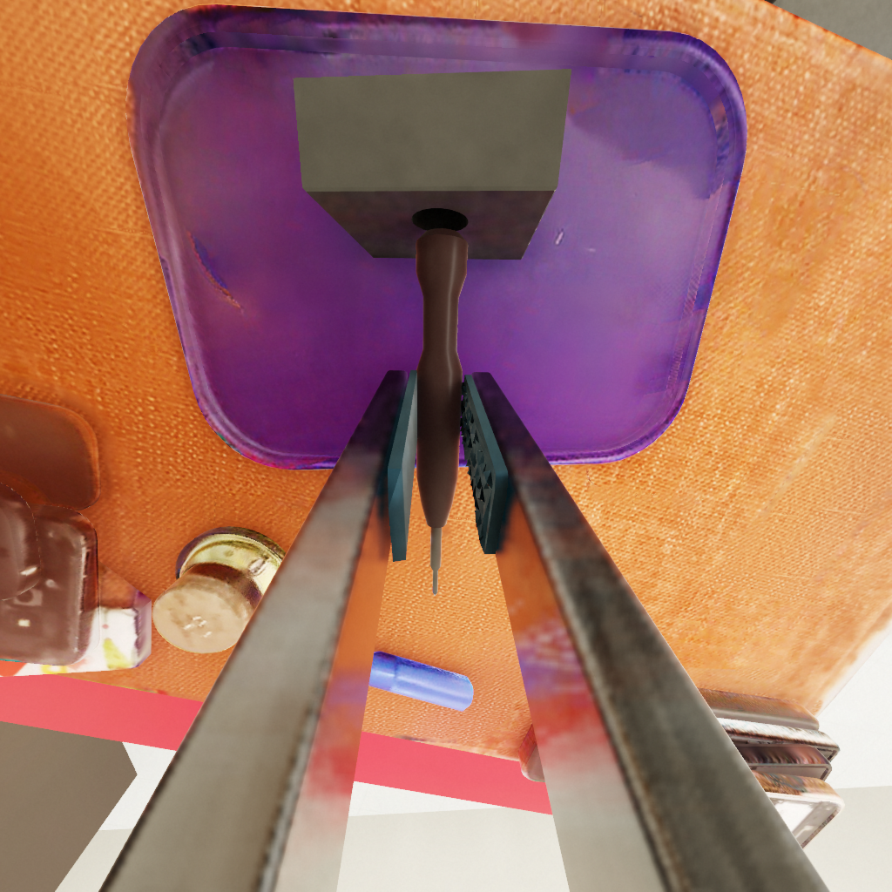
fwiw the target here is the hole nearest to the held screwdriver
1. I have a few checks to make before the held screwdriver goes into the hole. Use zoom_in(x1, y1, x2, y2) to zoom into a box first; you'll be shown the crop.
zoom_in(310, 150, 600, 440)
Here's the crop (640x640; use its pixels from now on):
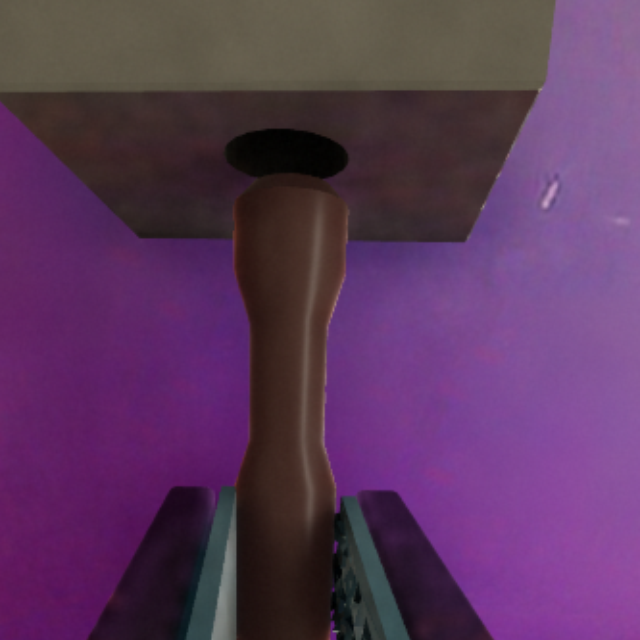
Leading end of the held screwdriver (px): [291, 189]
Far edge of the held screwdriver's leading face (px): [290, 208]
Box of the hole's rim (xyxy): [223, 128, 348, 182]
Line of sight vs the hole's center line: 70.1°
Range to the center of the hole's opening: 9.7 cm
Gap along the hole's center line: 2.6 mm
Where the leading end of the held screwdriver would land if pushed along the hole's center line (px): [292, 164]
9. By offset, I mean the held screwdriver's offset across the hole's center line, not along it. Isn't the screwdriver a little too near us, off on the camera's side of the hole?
No
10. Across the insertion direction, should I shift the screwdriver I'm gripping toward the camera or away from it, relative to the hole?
I should shift it toward the camera.
